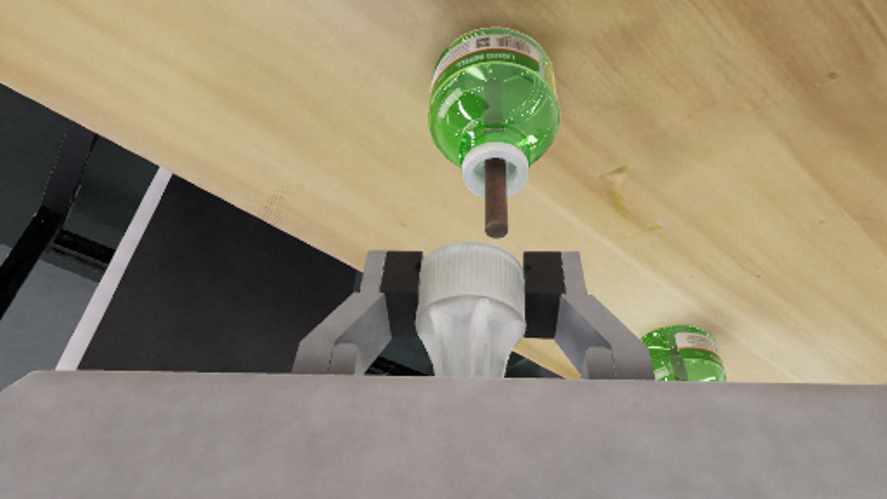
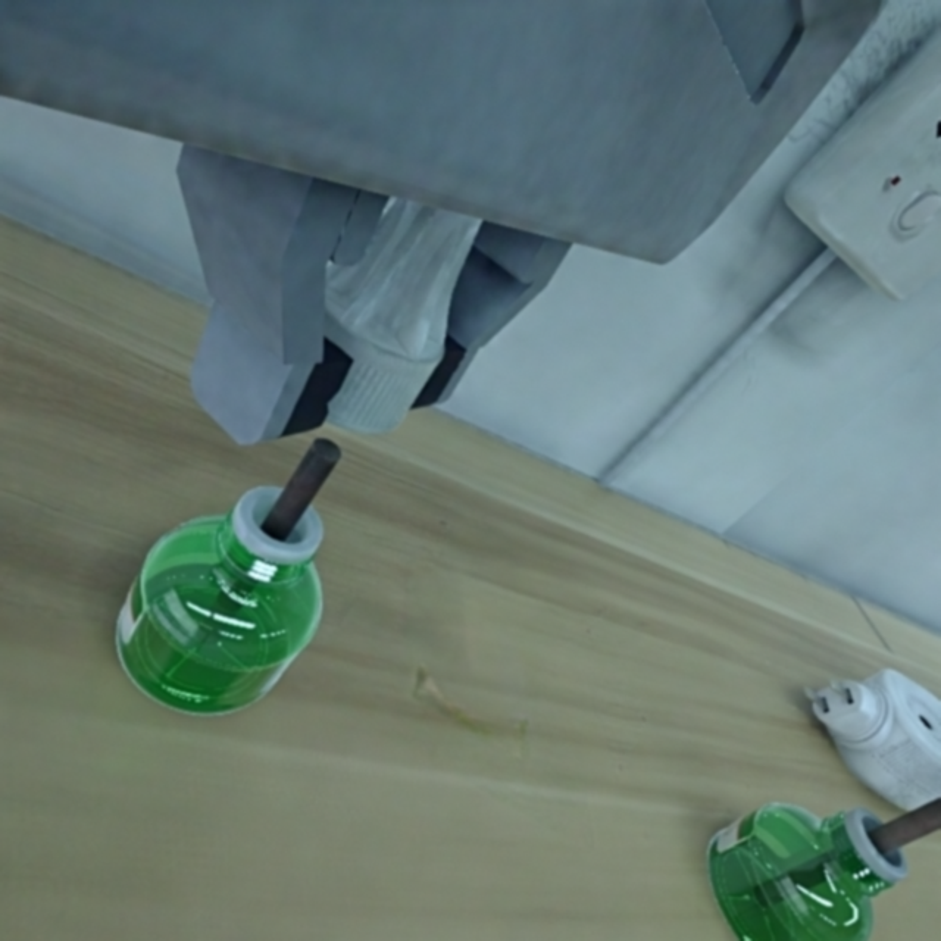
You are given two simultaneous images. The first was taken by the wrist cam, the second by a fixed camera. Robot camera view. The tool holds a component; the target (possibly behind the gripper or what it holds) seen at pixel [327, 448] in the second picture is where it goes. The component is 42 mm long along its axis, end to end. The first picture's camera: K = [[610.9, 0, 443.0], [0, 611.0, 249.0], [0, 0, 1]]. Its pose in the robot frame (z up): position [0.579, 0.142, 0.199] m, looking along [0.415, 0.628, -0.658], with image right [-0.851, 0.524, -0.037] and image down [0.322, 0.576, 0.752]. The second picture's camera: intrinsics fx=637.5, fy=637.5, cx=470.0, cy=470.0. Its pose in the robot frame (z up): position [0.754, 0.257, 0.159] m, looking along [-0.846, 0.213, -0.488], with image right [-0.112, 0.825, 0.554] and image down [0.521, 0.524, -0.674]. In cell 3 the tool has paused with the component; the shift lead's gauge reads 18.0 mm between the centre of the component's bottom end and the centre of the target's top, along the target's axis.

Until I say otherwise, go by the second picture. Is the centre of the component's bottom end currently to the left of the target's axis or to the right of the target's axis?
left
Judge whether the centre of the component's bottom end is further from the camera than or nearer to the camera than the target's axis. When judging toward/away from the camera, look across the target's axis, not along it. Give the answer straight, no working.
nearer
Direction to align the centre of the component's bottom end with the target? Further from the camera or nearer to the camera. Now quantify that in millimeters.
further, 5.5 mm
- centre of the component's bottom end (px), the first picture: [470, 275]
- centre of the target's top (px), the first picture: [496, 231]
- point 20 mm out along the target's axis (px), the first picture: [498, 285]
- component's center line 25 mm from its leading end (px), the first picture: [469, 355]
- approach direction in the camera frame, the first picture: [0.04, -0.75, 0.66]
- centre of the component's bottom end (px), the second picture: [337, 383]
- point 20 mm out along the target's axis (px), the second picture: [372, 379]
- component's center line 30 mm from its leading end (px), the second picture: [415, 252]
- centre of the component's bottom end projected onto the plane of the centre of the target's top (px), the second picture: [298, 447]
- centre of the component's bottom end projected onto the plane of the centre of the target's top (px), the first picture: [471, 227]
